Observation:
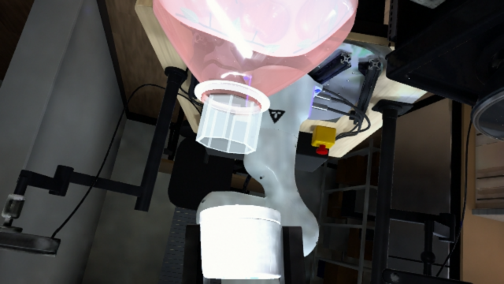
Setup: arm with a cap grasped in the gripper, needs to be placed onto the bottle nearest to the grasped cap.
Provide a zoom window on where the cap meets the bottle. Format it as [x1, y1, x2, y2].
[170, 74, 380, 284]
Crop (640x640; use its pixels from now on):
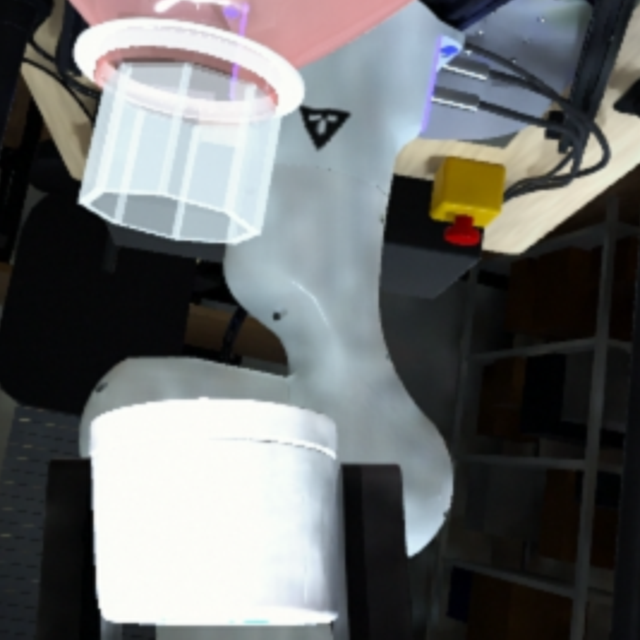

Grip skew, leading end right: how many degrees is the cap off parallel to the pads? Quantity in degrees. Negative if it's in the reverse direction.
0.0

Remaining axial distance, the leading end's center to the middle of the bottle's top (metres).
0.0261 m

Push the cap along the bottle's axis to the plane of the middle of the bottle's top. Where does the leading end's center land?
(249, 229)

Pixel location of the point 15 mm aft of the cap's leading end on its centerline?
(212, 550)

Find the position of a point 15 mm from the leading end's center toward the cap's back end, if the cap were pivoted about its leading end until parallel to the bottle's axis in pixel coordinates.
(191, 548)

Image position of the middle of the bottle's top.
(169, 218)

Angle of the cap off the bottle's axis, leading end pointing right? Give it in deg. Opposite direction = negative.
-9.0

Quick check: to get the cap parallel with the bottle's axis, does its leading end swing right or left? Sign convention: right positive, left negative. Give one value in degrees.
9.0

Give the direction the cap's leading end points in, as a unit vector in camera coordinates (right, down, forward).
[0.00, -0.91, 0.41]

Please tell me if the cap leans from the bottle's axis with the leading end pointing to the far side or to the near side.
far side

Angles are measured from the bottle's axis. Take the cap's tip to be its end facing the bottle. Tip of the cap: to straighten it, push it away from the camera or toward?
Toward

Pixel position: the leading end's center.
(213, 426)

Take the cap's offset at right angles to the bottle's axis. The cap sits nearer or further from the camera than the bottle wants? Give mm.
Nearer, 2.3 mm.

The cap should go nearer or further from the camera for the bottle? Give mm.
Further, 2.3 mm.

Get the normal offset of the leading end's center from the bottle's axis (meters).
0.0110 m
